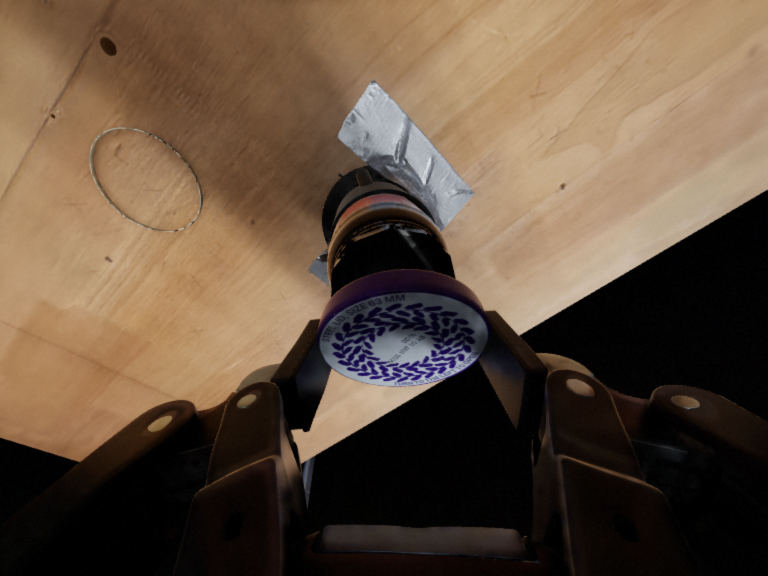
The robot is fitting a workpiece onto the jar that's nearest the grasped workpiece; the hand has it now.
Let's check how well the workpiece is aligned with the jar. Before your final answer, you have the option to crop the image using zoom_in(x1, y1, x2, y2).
zoom_in(260, 180, 560, 480)
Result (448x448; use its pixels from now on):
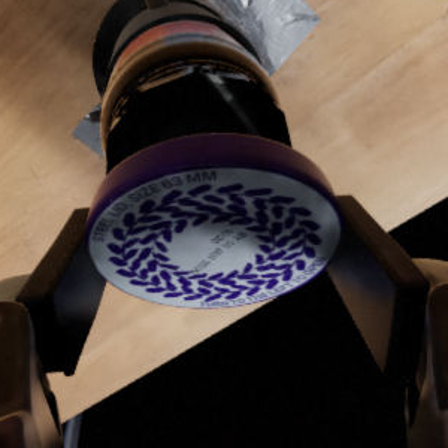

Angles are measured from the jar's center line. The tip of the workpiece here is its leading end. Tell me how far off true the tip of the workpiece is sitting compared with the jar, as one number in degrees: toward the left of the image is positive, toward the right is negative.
-7°

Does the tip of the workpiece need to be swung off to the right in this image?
No.

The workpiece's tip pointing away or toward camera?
toward

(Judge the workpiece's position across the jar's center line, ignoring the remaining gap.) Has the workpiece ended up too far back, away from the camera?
Yes

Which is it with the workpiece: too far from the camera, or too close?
Too far from the camera, 7.8 mm.
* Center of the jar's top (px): (200, 166)
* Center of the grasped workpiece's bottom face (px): (211, 223)
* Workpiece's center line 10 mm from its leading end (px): (213, 255)
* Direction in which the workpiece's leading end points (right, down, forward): [-0.02, -0.69, 0.72]
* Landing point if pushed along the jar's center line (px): (202, 187)
